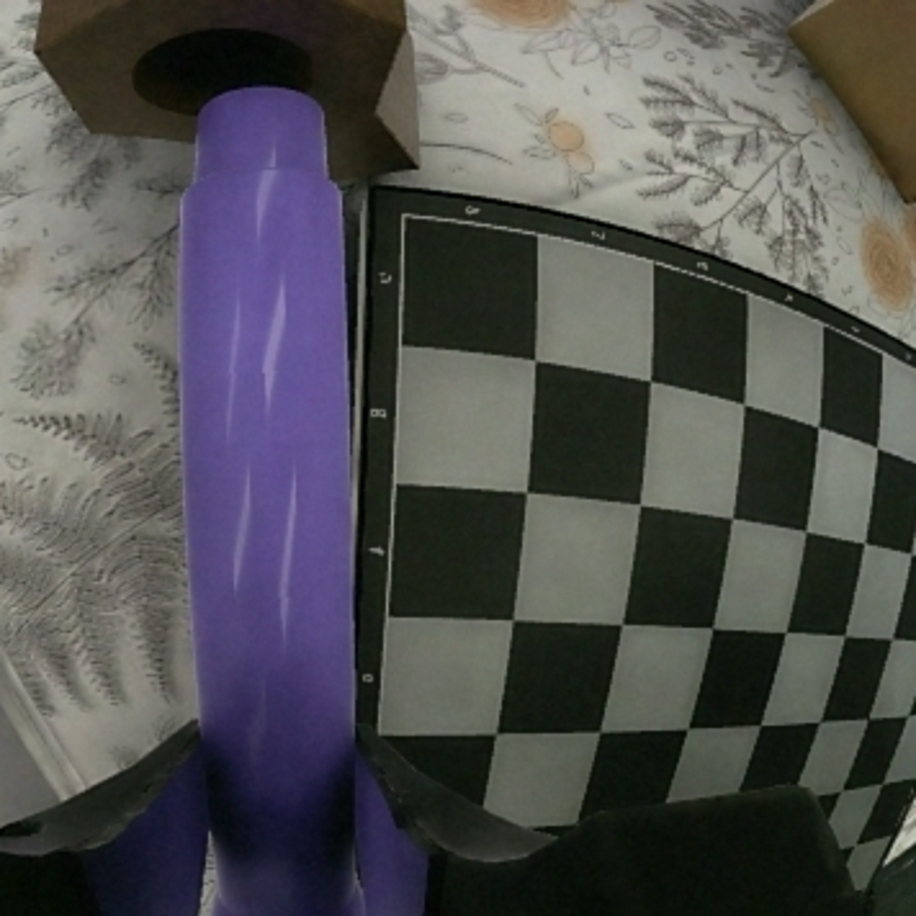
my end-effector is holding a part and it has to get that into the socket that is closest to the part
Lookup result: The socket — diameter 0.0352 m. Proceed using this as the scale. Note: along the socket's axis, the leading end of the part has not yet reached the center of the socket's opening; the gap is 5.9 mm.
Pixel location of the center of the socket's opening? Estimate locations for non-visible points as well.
[223, 77]

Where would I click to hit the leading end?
[261, 113]

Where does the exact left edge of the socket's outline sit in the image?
[132, 84]

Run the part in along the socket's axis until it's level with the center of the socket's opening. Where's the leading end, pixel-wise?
[261, 91]

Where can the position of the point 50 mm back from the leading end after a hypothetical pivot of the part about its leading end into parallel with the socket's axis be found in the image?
[262, 337]

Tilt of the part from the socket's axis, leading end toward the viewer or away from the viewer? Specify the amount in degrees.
away, 1 degree

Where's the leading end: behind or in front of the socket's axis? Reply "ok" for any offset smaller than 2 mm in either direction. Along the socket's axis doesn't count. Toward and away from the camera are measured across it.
behind

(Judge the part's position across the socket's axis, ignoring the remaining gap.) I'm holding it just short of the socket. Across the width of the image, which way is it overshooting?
To the right.

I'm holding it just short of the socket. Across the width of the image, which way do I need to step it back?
To the left.
